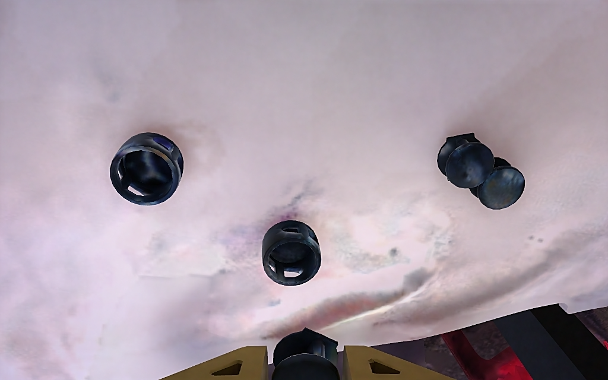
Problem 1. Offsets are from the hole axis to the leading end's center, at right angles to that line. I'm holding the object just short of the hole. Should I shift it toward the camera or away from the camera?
I should shift it away from the camera.
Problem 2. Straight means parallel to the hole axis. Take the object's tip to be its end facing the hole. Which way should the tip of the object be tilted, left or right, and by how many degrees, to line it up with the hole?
Left, 5 degrees
